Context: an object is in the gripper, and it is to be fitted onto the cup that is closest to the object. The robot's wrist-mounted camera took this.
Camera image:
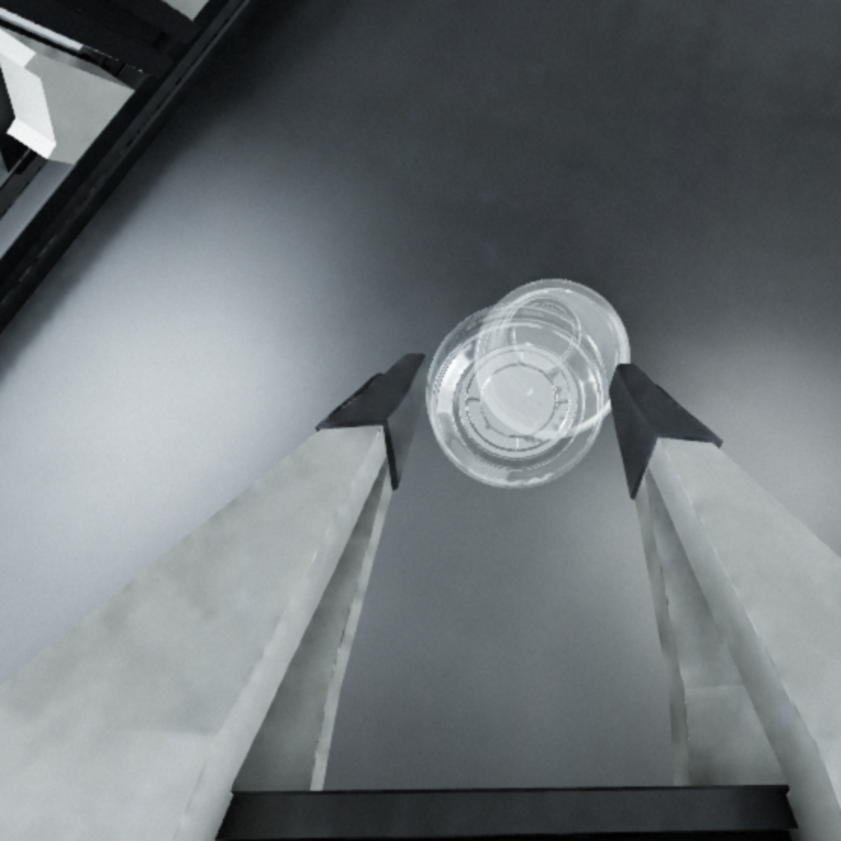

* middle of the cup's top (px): (553, 359)
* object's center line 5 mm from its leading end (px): (518, 401)
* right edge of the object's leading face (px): (607, 370)
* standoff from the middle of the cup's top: 6.8 mm
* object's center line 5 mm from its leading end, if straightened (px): (518, 398)
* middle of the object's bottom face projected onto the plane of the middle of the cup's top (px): (517, 384)

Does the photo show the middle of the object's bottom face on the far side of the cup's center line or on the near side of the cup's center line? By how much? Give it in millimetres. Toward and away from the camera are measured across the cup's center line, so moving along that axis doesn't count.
far side, 4.2 mm

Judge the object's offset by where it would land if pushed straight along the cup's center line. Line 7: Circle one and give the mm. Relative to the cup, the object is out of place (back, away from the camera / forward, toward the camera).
Back, away from the camera, 4.2 mm

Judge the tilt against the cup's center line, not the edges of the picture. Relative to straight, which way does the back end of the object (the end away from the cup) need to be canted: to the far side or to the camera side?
Camera side

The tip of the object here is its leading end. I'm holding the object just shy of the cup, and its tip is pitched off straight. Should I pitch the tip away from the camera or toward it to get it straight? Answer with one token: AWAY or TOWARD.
AWAY

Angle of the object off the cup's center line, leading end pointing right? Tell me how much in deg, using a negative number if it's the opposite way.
3
